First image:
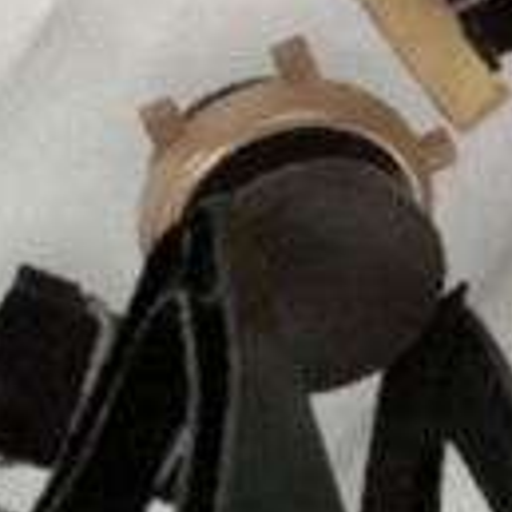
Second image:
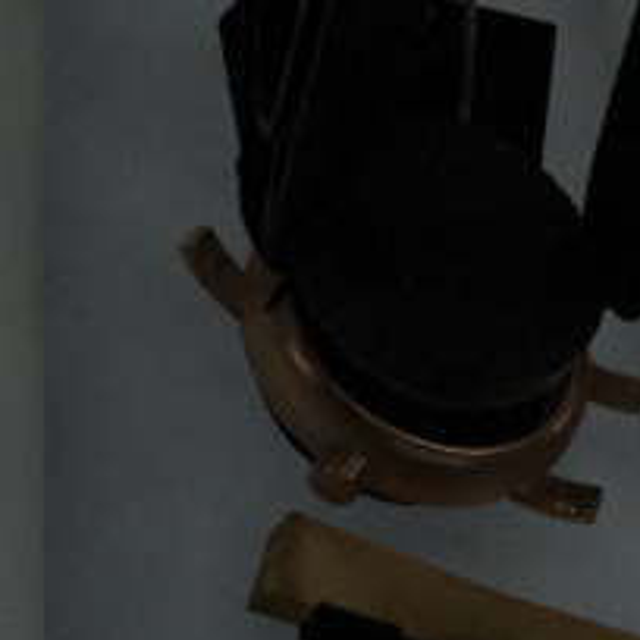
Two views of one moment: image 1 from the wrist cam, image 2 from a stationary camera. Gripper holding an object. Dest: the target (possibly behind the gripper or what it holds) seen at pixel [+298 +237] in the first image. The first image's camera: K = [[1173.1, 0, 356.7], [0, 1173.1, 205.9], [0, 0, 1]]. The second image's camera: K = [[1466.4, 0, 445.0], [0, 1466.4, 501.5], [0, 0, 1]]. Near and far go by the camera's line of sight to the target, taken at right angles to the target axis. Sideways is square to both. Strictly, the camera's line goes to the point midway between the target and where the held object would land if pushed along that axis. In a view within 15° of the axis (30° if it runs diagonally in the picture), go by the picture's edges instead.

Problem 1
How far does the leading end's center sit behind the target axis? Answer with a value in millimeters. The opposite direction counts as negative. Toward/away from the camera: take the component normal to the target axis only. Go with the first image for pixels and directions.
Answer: 2.3
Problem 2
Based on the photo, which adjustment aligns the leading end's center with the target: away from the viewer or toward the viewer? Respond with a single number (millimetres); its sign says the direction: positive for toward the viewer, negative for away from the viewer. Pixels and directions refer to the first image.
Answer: 2.3
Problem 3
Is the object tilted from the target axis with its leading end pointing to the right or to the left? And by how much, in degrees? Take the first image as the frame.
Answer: 0°
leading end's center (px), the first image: (310, 267)
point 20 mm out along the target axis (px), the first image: (340, 327)
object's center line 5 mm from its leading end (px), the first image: (320, 289)
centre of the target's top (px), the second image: (438, 311)
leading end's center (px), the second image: (437, 277)
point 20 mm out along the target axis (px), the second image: (521, 199)
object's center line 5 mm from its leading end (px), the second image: (456, 249)
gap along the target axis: 4.0 mm
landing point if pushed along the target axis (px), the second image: (422, 298)
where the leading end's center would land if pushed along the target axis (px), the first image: (302, 250)
